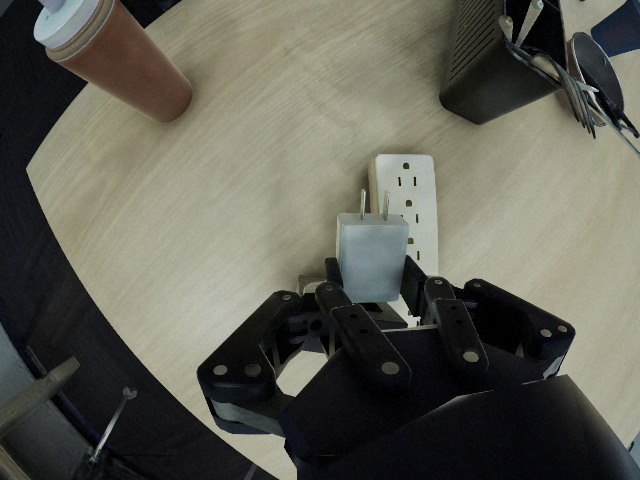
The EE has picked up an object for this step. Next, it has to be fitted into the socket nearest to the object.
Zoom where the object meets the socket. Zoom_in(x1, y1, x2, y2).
zoom_in(280, 140, 490, 350)
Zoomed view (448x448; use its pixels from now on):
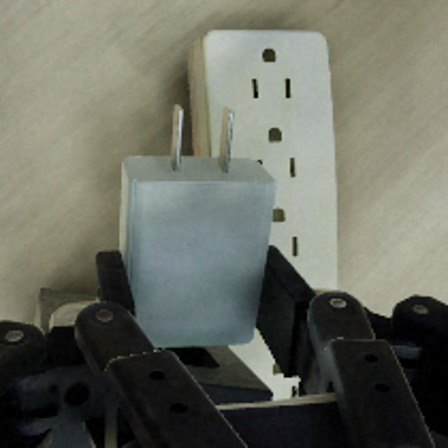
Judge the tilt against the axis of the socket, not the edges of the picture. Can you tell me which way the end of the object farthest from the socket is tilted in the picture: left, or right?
Left
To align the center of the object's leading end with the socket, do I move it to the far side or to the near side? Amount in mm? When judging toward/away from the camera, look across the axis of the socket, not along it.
Unclear from this view: somewhere between 6 mm to the near side and 4 mm to the far side. A closer look or another angle would help.
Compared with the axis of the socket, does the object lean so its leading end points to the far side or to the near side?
far side
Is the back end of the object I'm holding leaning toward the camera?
Yes.
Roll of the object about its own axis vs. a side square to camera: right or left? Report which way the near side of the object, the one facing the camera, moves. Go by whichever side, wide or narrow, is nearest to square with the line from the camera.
right
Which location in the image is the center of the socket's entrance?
(149,348)
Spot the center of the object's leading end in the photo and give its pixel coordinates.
(183,327)
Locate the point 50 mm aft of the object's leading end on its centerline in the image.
(201,161)
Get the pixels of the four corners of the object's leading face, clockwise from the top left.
(114,309), (237,307), (256,346), (122,351)
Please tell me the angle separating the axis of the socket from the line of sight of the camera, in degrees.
74.5 deg
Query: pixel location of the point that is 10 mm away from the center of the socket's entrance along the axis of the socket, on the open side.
(156,316)
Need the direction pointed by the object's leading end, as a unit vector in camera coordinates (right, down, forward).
[-0.02, 0.92, 0.38]
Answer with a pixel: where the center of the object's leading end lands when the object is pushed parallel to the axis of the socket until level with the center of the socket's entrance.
(177,356)
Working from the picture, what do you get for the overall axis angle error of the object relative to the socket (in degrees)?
20.6 deg
